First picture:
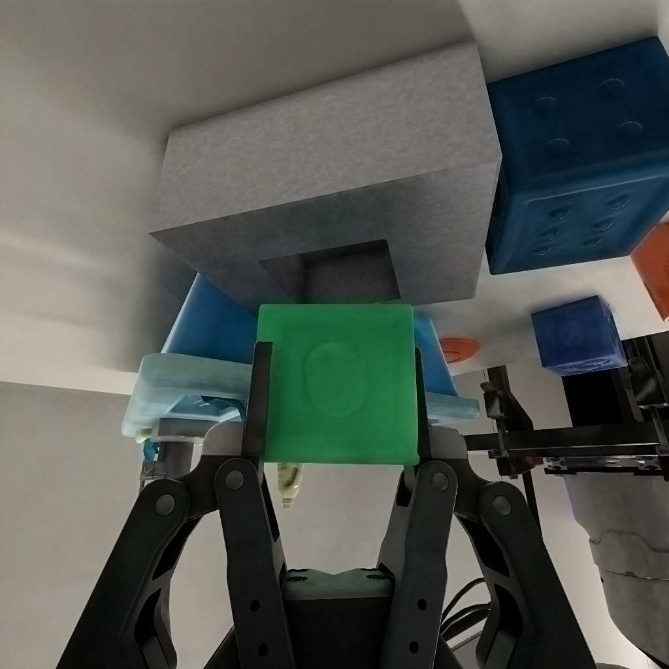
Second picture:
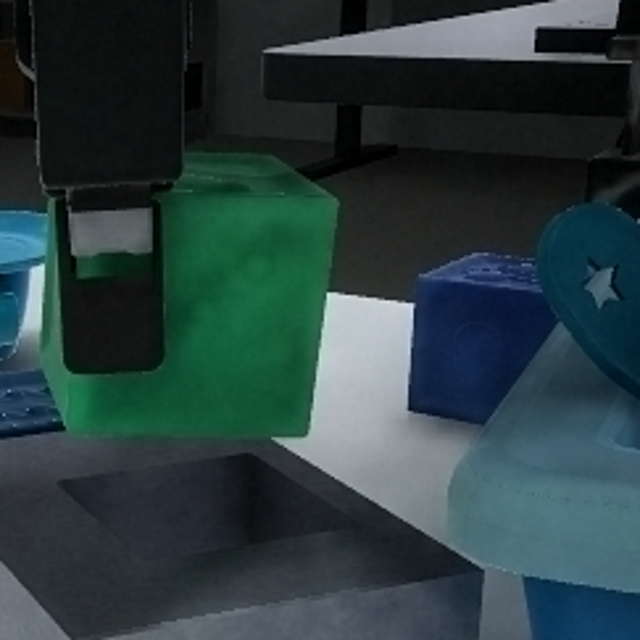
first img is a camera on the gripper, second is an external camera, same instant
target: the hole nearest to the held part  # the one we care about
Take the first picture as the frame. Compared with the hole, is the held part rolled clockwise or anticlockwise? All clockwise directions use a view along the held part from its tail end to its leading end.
clockwise
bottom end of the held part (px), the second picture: (165, 399)
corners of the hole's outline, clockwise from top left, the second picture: (53, 481), (250, 452), (363, 525), (143, 562)

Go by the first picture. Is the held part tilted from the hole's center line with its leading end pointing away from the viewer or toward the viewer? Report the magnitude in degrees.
toward, 4°

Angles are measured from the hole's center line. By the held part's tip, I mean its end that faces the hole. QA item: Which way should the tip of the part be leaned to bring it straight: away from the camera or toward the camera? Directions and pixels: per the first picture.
The tip should be leaned 4° away from the camera.
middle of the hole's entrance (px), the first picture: (336, 282)
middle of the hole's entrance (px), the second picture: (201, 502)
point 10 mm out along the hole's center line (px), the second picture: (202, 462)
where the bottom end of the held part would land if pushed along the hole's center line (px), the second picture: (164, 503)
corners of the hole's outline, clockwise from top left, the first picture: (256, 261), (386, 238), (401, 299), (302, 311)

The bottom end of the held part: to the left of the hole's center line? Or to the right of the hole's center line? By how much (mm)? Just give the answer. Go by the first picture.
right, 0.3 mm
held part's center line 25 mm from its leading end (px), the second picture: (175, 295)

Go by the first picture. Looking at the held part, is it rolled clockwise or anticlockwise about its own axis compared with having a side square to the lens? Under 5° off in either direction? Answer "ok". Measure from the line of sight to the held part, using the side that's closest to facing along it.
ok

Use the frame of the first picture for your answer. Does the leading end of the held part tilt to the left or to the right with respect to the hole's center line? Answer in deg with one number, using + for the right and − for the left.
1
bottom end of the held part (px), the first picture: (337, 325)
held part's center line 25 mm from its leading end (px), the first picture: (336, 384)

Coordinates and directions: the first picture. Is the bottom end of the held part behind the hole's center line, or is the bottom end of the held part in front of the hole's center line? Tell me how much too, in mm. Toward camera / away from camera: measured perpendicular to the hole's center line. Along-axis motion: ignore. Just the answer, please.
in front, 8.8 mm
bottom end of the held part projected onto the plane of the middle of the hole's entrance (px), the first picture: (337, 272)

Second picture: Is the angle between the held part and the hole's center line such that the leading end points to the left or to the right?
left
